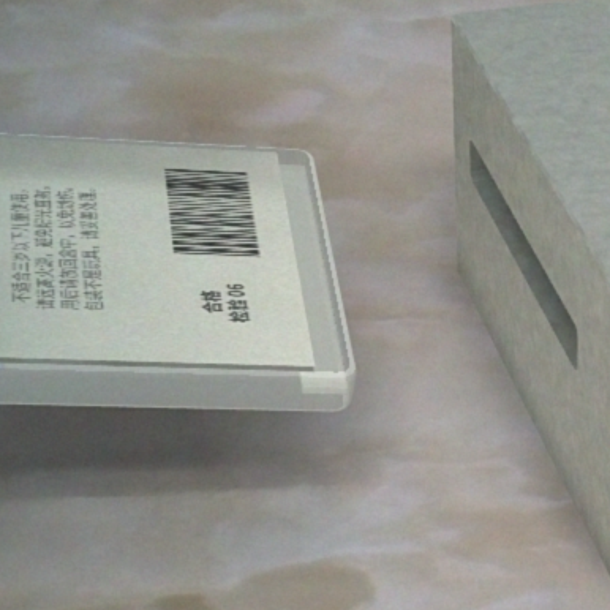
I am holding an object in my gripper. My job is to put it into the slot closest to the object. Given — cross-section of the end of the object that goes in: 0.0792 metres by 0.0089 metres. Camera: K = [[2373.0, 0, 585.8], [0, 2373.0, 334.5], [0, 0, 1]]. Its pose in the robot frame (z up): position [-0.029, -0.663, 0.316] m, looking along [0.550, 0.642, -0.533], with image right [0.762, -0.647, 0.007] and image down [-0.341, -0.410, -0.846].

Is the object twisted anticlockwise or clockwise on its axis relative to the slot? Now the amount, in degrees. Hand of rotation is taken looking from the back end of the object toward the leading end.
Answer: 5° clockwise

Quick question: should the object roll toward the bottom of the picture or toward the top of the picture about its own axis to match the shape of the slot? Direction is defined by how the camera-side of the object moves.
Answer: up

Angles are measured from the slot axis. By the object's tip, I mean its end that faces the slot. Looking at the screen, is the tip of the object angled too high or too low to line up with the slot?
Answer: Too low

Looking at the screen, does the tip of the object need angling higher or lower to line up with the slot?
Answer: Higher

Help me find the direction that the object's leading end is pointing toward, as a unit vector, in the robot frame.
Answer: [0.87, -0.47, -0.16]

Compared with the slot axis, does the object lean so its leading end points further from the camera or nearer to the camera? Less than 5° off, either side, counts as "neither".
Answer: neither

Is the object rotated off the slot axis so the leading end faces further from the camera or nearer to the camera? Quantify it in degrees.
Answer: 1° further

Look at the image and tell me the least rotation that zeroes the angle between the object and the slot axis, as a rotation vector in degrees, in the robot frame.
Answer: [-4, -9, 5]

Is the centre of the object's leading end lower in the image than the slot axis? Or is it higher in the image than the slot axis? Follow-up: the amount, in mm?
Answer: 0 mm

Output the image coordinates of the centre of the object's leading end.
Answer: (333, 273)

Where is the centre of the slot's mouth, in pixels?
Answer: (520, 248)

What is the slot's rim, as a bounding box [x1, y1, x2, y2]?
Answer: [469, 136, 577, 374]

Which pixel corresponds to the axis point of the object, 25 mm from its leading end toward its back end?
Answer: (205, 268)

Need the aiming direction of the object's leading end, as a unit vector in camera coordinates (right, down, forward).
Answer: [0.96, 0.03, 0.26]

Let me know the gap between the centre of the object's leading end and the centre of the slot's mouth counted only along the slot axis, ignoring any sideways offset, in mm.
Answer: 38

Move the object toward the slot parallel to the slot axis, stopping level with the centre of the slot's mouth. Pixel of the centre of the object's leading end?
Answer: (519, 246)

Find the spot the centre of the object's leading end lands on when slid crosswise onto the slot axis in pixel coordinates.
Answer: (334, 275)
